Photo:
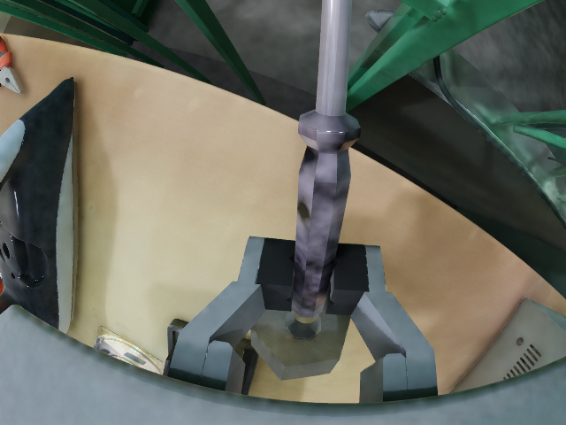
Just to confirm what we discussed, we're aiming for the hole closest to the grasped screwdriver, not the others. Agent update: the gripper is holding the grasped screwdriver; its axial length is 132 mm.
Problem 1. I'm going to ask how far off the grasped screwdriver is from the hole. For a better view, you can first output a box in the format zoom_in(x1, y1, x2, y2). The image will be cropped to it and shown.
zoom_in(220, 210, 360, 350)
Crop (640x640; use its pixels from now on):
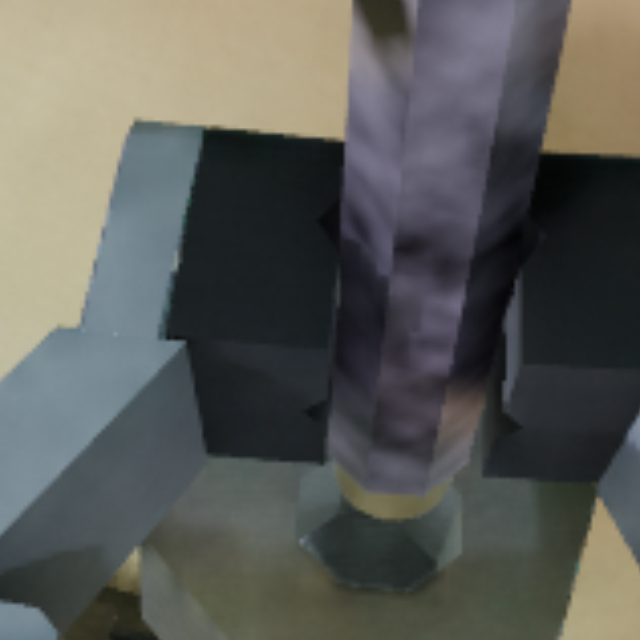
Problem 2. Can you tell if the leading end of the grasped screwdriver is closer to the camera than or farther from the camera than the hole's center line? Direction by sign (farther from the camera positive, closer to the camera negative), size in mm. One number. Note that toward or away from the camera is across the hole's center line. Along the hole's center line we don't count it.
-1
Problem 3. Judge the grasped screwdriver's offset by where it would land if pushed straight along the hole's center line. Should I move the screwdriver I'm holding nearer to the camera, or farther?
I should move it farther.
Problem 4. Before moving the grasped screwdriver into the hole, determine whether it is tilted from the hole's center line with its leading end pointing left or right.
right
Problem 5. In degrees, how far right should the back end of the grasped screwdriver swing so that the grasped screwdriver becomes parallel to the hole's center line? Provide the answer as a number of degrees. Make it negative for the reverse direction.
3
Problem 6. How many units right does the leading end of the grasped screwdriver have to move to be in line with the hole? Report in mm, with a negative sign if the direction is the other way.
0
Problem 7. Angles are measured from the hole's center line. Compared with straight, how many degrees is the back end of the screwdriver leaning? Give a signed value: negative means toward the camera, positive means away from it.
-5°
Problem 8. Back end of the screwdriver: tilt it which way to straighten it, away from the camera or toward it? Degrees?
Away from the camera, 5°
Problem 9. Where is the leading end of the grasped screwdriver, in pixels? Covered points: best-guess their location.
(392, 472)
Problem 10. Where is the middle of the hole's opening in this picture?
(380, 516)
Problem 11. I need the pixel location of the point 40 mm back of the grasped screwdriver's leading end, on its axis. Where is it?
(441, 141)
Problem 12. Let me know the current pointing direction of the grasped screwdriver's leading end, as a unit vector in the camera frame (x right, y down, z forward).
[0.00, 0.78, 0.63]
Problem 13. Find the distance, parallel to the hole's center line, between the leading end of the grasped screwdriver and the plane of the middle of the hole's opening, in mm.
9 mm
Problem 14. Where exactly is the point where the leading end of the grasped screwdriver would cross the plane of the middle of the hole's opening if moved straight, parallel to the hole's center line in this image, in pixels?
(378, 522)
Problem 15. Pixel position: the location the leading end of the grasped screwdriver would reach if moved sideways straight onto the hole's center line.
(394, 465)
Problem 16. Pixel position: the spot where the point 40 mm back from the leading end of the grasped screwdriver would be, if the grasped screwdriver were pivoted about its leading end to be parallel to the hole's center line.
(487, 114)
